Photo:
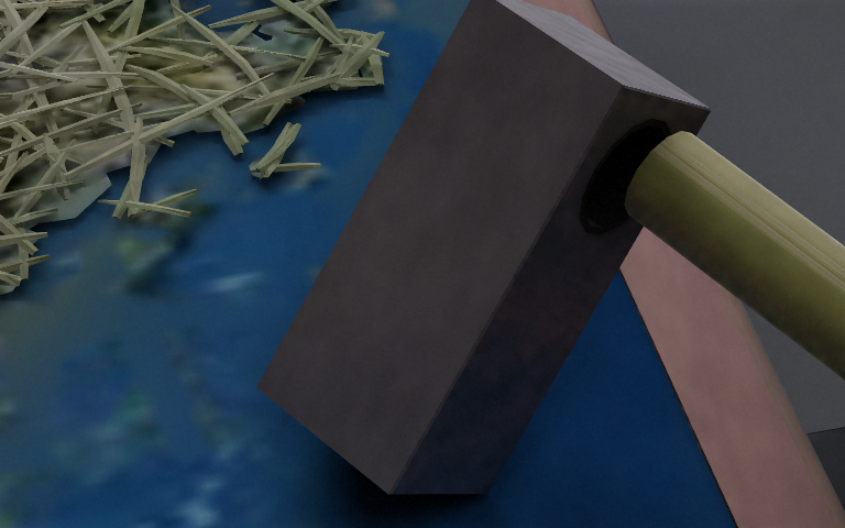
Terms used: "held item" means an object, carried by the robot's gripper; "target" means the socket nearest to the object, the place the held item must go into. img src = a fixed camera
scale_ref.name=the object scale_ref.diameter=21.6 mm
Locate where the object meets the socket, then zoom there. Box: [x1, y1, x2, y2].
[435, 40, 845, 450]
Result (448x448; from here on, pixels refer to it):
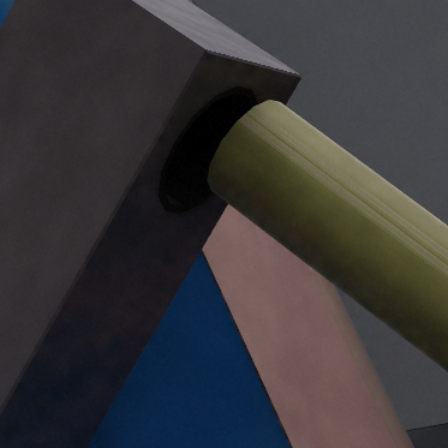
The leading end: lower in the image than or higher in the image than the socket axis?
higher
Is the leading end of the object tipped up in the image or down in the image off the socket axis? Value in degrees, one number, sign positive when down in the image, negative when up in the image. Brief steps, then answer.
Leading end at (245,146)
30 mm back along its center line: (362,234)
If it were straight, that would be at (364,227)
The difference has a component of 6.7 px down in the image
At about 5.33 px/mm, that's 6.7 / 5.33 = 1.3 mm
Its rear end leans asin(1.3 / 30) = 2° that way, so its leading end points up in the image
Answer: -2
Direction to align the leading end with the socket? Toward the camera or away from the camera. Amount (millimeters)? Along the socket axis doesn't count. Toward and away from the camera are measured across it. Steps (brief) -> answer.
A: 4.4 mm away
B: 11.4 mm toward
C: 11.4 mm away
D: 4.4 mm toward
Leading end at (245,146), socket at (208,150)
Gap along the axis ≈ 3.9 mm
Pushed straight in, it lands at (230,136)
Its miss has a component of 10.0 px away from the camera
Scale that way ≈ 2.29 px/mm
Offset = 10.0 / 2.29 = 4.4 mm
Answer: D
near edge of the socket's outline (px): (184,133)
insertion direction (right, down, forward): [-0.70, -0.52, 0.48]
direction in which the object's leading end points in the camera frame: [-0.69, -0.57, 0.45]
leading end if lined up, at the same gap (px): (223,160)
